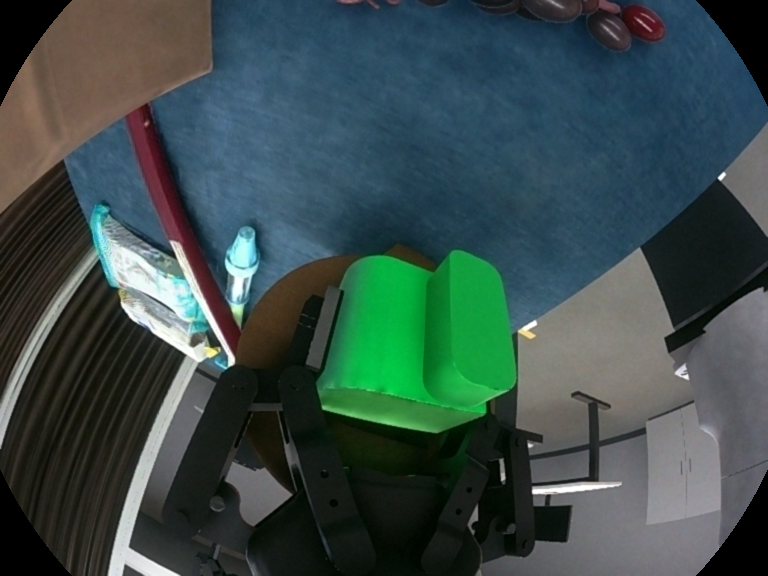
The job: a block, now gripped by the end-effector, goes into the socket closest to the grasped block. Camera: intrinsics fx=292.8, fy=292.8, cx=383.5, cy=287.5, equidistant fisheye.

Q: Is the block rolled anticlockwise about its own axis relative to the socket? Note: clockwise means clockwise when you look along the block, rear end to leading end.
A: Yes
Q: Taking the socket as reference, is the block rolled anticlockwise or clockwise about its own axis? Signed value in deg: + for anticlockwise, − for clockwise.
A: +5
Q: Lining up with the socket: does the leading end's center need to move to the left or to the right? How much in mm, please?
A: Right, 5.2 mm
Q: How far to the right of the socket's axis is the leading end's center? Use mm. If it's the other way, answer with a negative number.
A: -5.2
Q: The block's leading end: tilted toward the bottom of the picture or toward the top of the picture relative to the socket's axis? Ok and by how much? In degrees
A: Down, 5°
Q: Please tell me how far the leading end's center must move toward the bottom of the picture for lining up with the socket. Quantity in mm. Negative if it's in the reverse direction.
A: +4.5
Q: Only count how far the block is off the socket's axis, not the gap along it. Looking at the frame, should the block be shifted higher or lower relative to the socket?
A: Lower
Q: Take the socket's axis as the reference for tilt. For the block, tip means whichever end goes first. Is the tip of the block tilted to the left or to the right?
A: The tip is tilted to the right.
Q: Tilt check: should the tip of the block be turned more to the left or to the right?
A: left
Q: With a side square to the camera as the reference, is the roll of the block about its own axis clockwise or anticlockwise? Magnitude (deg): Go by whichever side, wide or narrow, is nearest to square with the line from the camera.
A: Anticlockwise, 33°
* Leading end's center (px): (384, 361)
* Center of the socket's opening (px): (387, 375)
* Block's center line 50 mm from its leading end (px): (436, 307)
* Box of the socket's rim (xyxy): [309, 301, 445, 449]
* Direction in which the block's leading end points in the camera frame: [-0.37, 0.57, 0.73]
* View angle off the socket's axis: 29°
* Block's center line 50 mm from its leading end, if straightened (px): (442, 318)
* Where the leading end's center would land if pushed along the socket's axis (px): (378, 365)
